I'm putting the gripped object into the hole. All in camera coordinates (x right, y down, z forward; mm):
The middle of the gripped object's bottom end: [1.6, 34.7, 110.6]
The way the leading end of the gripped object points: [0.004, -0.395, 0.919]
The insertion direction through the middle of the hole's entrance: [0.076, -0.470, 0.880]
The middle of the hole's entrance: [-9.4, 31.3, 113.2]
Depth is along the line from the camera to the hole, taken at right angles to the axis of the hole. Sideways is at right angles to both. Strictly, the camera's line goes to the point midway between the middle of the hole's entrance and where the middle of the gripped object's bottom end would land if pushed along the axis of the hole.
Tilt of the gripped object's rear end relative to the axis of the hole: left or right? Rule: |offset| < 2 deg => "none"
Right
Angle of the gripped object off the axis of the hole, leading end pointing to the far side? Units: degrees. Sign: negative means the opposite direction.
+5
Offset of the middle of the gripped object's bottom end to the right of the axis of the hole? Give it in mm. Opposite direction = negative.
+11
